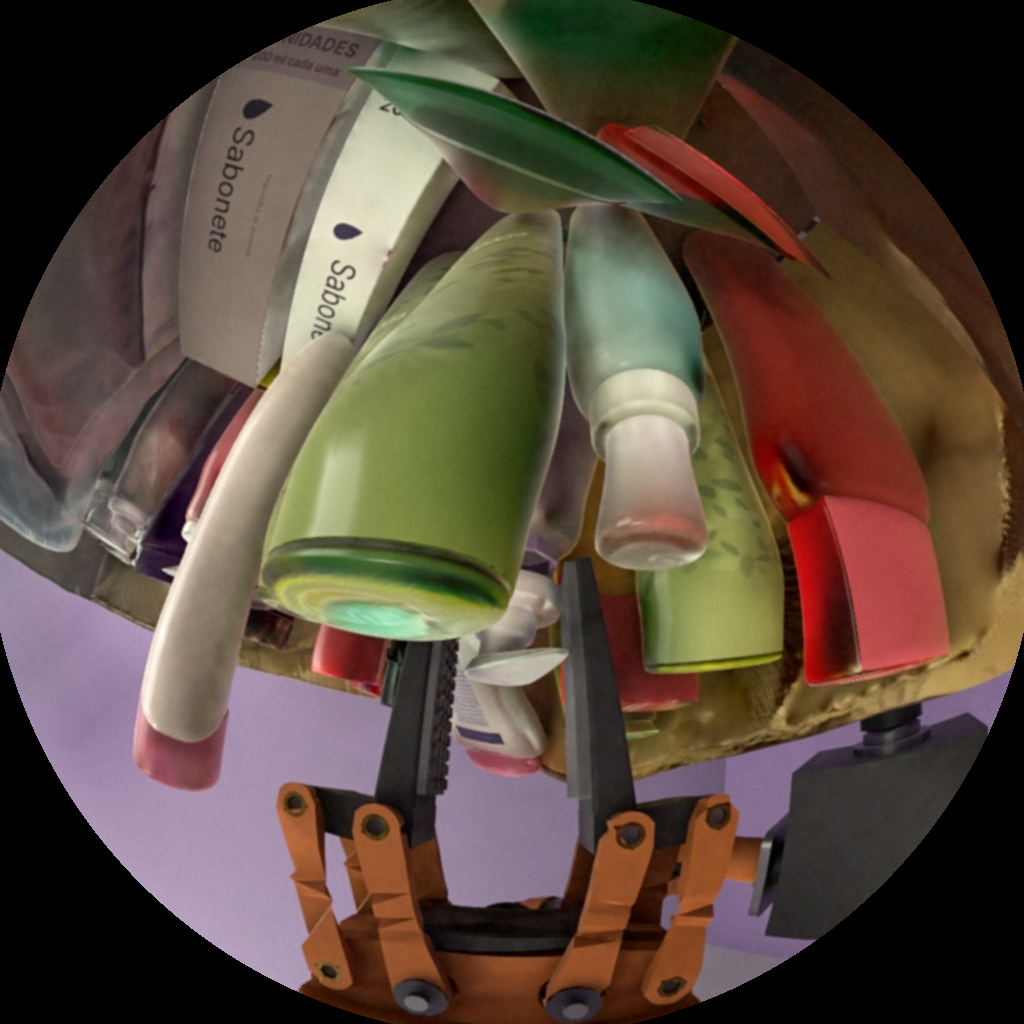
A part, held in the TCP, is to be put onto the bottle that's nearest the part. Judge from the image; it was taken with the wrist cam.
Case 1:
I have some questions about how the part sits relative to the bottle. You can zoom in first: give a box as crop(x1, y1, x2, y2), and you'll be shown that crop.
crop(380, 510, 620, 750)
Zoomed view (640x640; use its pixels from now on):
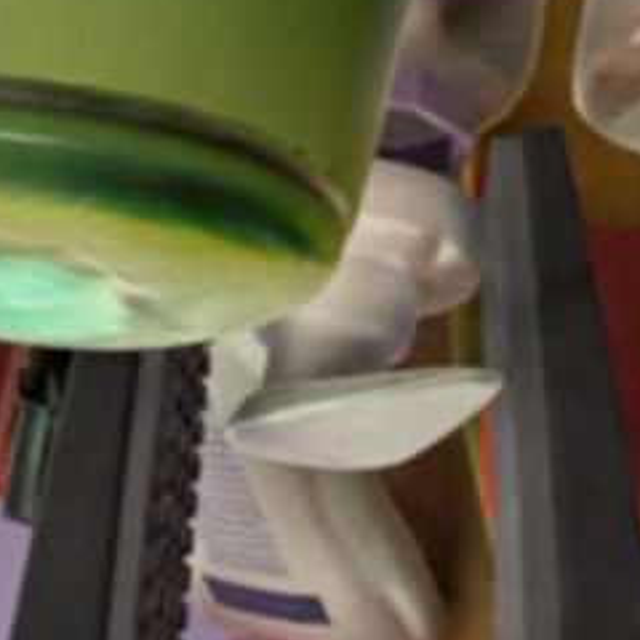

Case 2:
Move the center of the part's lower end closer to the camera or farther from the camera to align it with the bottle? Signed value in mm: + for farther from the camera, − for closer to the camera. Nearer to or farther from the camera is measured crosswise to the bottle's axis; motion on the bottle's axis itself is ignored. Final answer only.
-6.0

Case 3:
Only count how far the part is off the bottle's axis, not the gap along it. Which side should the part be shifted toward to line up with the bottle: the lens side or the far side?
the lens side

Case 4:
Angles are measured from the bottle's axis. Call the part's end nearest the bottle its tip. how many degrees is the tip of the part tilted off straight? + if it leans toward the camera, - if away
-8°

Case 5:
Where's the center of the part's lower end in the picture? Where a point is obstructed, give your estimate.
(355, 217)

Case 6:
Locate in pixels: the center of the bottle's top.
(361, 145)

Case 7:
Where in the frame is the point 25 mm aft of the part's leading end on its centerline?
(334, 423)

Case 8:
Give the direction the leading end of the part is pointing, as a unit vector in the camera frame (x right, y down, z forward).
[0.09, -0.77, 0.64]

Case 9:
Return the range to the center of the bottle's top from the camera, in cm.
11.0 cm

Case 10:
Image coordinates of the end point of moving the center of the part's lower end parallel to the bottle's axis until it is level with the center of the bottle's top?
(360, 165)
